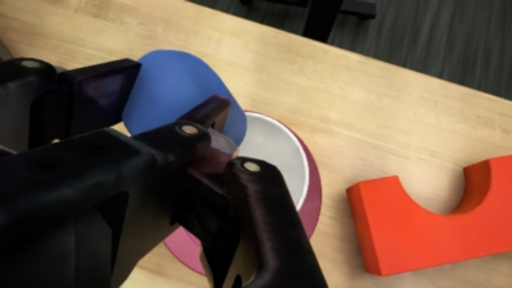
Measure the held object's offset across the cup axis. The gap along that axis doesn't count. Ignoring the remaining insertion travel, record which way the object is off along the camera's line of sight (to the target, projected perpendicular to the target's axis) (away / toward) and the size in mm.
Away, 28.9 mm
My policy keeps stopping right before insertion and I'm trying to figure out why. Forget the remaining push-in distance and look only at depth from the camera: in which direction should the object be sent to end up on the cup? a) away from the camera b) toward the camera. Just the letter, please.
b
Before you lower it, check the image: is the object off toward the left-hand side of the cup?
Yes
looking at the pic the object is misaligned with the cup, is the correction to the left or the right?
to the right
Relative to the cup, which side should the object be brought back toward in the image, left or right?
Right
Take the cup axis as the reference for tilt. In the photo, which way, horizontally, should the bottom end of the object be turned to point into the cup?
Left
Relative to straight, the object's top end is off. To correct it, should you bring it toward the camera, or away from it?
away
